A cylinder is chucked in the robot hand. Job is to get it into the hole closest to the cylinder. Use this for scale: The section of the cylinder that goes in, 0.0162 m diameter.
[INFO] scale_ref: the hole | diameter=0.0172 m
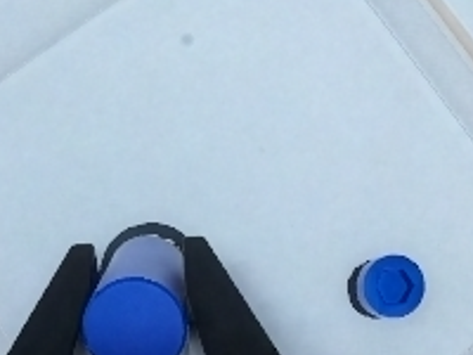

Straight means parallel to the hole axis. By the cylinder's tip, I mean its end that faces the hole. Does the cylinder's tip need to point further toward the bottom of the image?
Yes
